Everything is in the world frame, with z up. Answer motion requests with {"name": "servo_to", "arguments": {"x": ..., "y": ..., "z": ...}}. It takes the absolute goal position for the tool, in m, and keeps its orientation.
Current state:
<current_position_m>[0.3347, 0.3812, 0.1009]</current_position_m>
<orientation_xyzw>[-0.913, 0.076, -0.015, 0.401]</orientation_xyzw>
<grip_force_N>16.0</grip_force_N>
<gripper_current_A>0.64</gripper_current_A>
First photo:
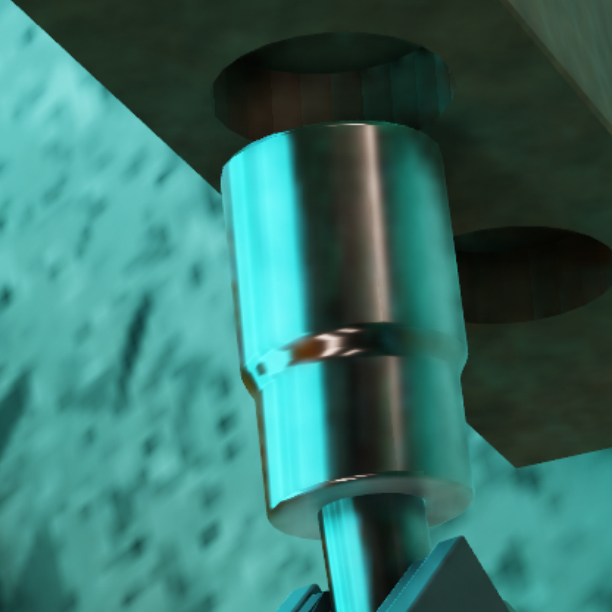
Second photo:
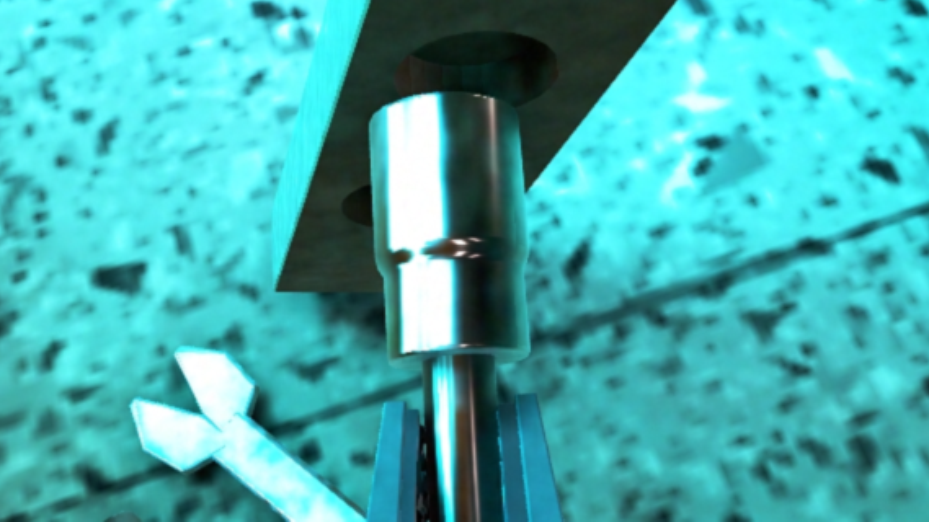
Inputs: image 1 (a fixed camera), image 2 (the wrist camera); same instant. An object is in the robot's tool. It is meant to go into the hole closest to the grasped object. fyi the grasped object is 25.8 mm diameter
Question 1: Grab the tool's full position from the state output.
[0.3347, 0.3812, 0.1009]
